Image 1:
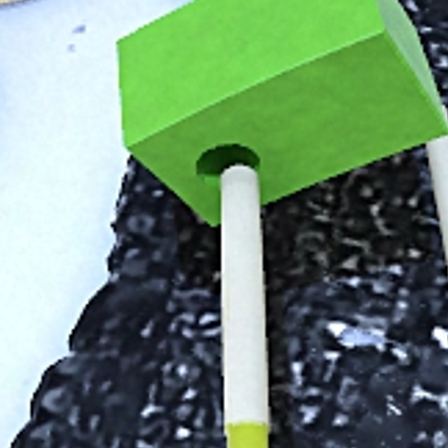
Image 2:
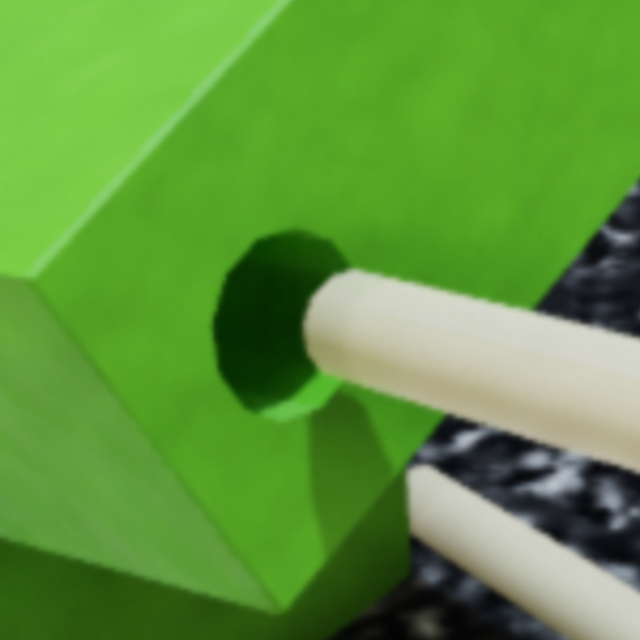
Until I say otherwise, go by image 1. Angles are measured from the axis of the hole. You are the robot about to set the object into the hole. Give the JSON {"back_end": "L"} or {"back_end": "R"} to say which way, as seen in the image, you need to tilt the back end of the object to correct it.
{"back_end": "R"}
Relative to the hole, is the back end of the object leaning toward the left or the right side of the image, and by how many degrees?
Toward the left side, 5 degrees
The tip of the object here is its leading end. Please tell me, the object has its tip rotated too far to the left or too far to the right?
Too far to the right.
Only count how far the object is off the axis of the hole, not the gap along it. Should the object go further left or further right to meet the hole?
left
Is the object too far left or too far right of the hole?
right
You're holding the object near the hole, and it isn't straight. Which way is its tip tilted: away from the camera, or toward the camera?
toward
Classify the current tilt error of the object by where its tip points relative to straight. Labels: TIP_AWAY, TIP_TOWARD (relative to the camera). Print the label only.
TIP_TOWARD
